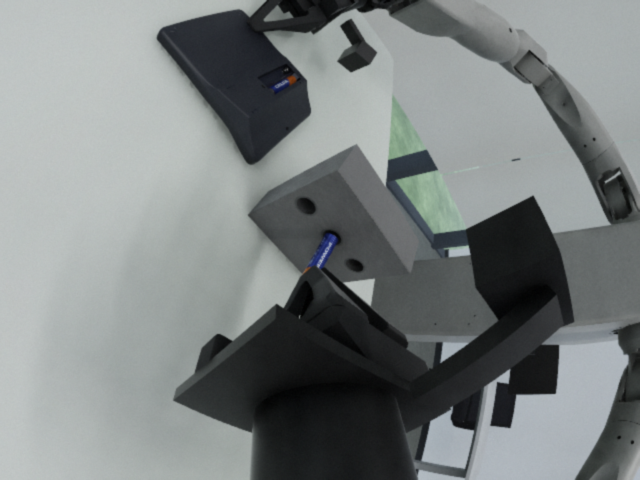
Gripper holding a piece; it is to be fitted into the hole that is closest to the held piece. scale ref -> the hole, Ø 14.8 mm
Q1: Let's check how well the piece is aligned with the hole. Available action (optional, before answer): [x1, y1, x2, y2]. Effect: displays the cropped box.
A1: [270, 190, 370, 290]
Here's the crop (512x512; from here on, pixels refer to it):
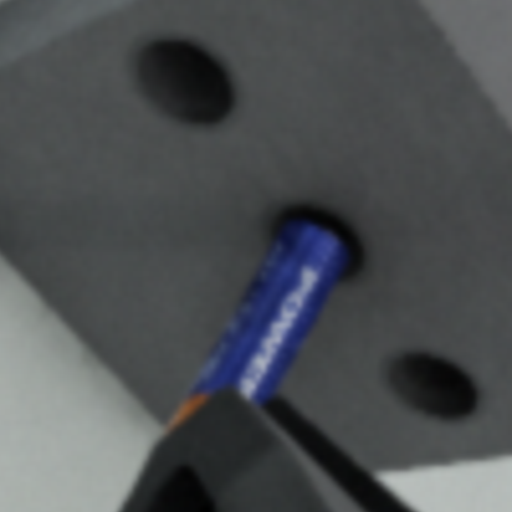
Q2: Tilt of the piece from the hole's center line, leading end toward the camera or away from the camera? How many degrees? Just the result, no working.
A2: toward, 19°
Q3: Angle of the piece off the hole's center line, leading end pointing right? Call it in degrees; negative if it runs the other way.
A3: 0
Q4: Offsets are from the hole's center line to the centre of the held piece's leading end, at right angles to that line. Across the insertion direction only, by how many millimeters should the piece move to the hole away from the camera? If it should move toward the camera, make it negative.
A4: +6 mm
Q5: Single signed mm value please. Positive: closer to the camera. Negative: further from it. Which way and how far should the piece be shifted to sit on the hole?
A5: -6
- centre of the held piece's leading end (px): (319, 236)
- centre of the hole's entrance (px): (316, 243)
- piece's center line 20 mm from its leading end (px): (251, 357)
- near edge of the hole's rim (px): (332, 215)
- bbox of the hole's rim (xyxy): [269, 205, 364, 280]
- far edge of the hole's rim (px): (301, 271)
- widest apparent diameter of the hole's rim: 102 px
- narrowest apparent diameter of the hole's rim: 64 px
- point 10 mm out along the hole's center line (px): (289, 292)
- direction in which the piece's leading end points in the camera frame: [0.47, -0.83, 0.31]
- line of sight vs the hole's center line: 51°
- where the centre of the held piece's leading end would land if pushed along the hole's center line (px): (327, 222)
